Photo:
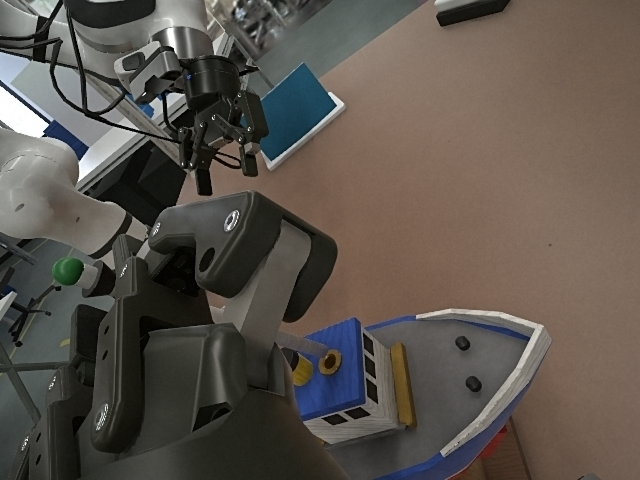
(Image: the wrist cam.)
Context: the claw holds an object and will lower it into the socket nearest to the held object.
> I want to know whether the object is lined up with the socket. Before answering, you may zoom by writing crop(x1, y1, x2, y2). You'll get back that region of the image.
crop(280, 290, 380, 390)
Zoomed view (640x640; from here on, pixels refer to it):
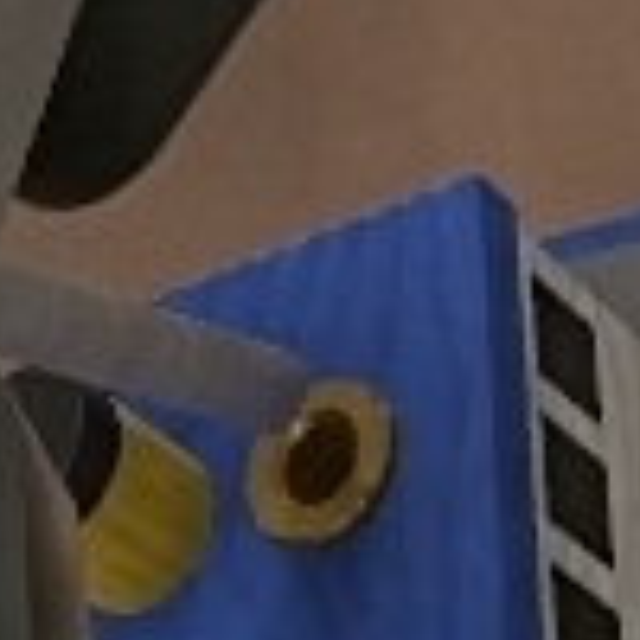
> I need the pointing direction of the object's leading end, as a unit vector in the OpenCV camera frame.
[0.67, 0.38, 0.64]
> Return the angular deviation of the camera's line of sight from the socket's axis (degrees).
44
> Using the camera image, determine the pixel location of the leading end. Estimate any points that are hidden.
[288, 397]
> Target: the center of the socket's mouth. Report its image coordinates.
[313, 459]
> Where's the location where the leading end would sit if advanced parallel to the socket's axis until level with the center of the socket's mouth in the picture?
[349, 445]
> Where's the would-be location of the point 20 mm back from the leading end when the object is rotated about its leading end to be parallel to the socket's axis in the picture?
[161, 298]
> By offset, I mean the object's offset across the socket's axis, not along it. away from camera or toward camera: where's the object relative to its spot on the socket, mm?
toward camera, 2.8 mm
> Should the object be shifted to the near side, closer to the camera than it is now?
No
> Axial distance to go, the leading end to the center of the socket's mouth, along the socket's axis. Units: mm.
10.4 mm
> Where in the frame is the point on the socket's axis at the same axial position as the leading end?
[251, 412]
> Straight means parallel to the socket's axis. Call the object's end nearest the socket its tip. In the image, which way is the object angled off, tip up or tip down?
Tip up
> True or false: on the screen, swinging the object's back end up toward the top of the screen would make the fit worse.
False
